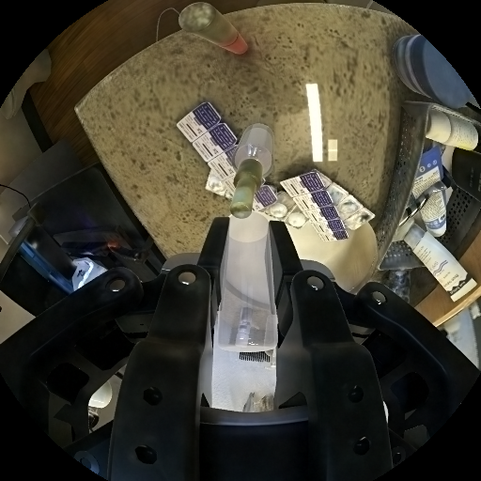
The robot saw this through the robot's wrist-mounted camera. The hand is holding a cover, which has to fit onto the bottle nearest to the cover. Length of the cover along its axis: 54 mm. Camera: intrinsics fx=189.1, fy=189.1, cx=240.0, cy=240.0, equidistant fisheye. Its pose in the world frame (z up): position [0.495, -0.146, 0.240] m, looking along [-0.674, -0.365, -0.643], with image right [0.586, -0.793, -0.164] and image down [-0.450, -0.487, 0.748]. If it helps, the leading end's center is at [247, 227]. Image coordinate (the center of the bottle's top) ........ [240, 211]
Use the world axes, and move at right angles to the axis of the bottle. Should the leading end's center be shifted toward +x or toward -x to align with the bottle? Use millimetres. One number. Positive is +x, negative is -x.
-5.2
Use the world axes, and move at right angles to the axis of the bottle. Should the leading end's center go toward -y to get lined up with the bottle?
No
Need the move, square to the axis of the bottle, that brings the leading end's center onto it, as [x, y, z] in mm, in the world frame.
[-5.2, 3.1, 0.0]
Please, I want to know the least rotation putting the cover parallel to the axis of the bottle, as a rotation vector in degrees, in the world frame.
[-7, -5, 0]
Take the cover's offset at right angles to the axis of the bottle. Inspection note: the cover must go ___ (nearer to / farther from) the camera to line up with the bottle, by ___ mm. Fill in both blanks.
Farther from, 3.2 mm
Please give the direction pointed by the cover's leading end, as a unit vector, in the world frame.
[-0.09, 0.11, -0.99]
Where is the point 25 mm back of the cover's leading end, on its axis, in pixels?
[247, 273]
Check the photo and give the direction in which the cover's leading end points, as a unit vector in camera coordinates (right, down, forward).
[0.02, -0.76, 0.65]
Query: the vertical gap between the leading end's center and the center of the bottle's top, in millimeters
14.0
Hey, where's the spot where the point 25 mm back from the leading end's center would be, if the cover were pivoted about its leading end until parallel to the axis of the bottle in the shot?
[238, 272]
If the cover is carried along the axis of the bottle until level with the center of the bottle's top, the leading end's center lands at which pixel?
[250, 209]
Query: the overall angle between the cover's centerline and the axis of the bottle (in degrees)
8
